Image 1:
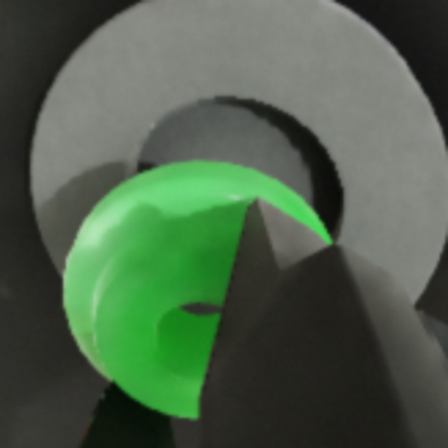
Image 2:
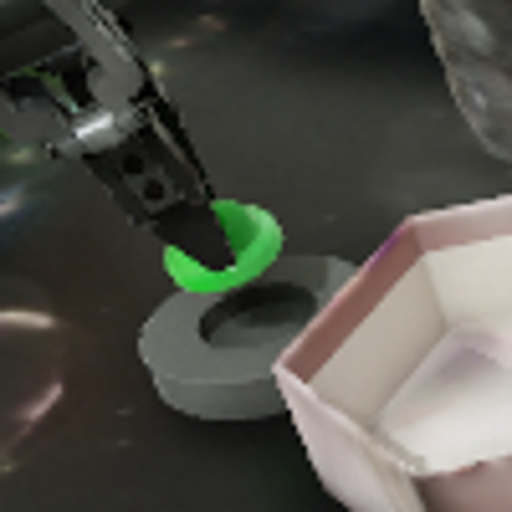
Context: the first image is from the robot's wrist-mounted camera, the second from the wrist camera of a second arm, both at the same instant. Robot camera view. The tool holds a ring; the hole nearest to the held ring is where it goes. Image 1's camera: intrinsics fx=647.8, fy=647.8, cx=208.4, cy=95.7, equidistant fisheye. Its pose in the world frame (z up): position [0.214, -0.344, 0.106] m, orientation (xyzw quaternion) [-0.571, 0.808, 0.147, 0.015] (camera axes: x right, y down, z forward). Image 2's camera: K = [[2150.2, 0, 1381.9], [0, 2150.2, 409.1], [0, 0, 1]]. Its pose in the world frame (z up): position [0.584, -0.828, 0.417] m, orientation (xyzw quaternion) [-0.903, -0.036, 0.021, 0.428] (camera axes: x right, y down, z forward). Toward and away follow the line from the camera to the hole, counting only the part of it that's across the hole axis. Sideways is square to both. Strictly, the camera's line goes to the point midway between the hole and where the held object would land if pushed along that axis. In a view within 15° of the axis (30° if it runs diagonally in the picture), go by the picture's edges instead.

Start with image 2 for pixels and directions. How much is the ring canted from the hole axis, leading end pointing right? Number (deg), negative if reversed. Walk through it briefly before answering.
Leading end at (229, 256)
10 mm back along its center line: (213, 232)
If it were straight, that would be at (218, 229)
The difference has a component of 5.9 px left
At about 3.64 px/mm, that's 5.9 / 3.64 = 1.6 mm
Its tail end leans asin(1.6 / 10) = 9° that way, so its leading end points right
Answer: 9

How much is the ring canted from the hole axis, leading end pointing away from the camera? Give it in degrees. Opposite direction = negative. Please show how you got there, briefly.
If it were straight, the ring would be seen about 60° from end-on
It's seen about 57° from end-on
Its tail end leans 60 - 57 = 3° toward the camera, so its leading end points away from the camera
Answer: 3
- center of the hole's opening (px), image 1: (230, 207)
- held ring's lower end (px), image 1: (203, 282)
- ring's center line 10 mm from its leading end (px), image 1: (200, 328)
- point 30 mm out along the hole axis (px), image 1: (187, 306)
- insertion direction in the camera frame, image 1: [0.19, -0.22, 0.96]
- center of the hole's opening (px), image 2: (257, 315)
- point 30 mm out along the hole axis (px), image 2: (224, 236)
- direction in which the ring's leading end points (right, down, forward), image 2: [0.11, 0.67, 0.73]
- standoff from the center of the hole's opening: 22.7 mm
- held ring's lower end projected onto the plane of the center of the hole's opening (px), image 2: (254, 315)
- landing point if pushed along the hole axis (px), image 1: (232, 211)
